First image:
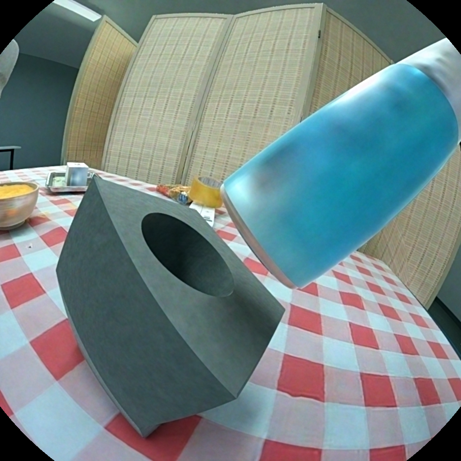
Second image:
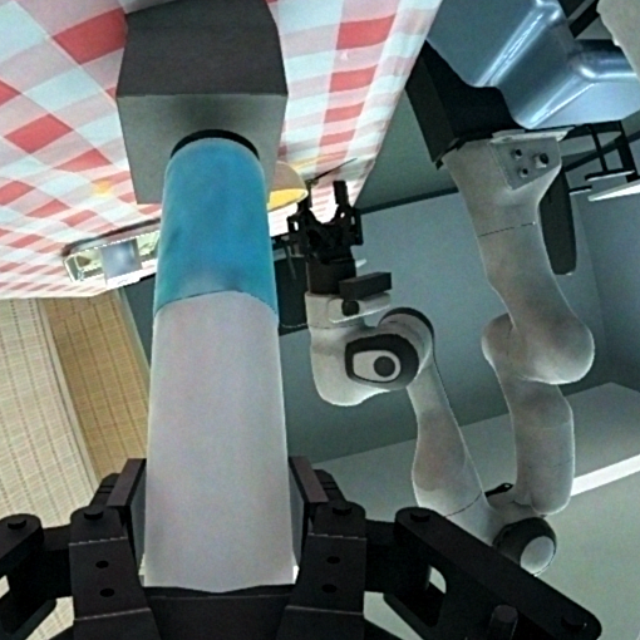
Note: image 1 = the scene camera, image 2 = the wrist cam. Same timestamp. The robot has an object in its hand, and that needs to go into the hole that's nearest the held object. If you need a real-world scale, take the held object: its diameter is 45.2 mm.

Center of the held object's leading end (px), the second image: [214, 173]
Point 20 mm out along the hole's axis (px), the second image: [214, 190]
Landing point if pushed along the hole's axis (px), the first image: [215, 280]
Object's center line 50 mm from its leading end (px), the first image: [365, 156]
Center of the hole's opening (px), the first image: [191, 250]
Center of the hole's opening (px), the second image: [214, 160]
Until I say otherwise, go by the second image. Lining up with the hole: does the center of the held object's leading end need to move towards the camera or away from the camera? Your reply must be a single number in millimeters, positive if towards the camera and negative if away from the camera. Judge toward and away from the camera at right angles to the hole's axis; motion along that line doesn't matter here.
-15.6
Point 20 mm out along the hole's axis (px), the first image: [224, 213]
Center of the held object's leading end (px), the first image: [257, 238]
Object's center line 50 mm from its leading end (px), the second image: [214, 252]
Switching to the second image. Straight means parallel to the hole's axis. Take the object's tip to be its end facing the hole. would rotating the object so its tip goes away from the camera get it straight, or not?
no
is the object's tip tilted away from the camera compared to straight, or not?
yes
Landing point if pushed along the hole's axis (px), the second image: [213, 139]
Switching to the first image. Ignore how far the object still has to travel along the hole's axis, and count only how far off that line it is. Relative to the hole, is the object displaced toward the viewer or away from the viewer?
Toward the viewer
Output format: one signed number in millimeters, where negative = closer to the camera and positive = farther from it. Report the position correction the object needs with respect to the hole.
4.7
